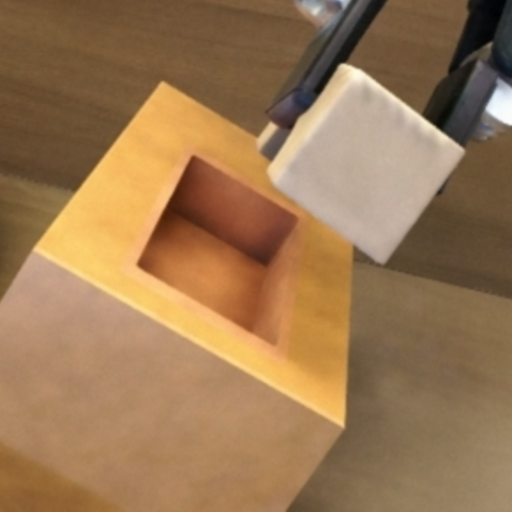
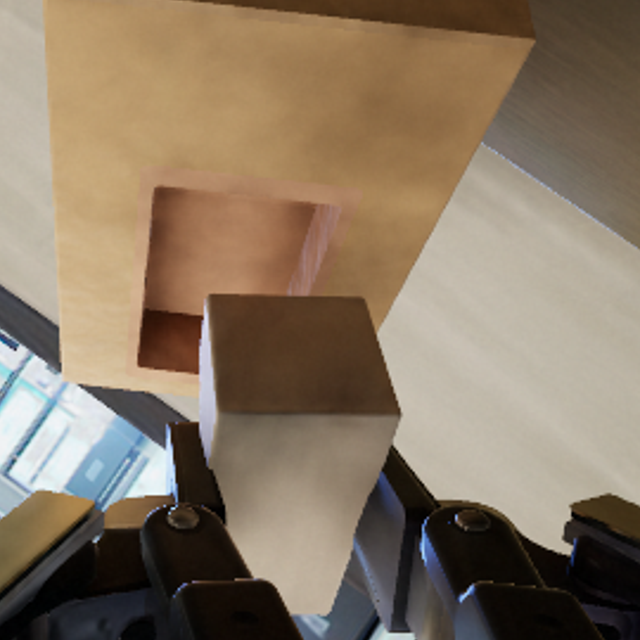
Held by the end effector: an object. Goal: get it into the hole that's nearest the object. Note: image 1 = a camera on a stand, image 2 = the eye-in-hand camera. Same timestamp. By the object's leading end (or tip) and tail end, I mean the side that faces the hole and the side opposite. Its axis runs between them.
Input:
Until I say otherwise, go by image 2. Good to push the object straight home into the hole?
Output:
No. Tilt the object's tail end 7° to the left and 15° further from the camera, pivoting on its leading end. Shift the object 9.1 mm to the left and 7.2 mm nearer to the camera. Then guide it straight in.
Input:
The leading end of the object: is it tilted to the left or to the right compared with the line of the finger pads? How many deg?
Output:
0°
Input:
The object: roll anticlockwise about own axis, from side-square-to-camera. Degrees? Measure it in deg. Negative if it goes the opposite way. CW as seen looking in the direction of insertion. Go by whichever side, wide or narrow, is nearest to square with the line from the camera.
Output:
-14
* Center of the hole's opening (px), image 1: (229, 238)
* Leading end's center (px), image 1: (310, 197)
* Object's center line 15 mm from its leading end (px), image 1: (349, 145)
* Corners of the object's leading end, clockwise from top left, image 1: (253, 143), (341, 208), (383, 267), (269, 183)
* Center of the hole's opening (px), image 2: (223, 299)
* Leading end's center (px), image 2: (263, 408)
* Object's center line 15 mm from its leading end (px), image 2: (272, 466)
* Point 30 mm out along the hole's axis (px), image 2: (215, 426)
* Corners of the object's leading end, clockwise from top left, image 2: (205, 291), (366, 295), (307, 499), (181, 497)
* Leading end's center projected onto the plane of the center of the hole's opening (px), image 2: (265, 319)
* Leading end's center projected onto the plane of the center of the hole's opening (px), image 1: (261, 270)
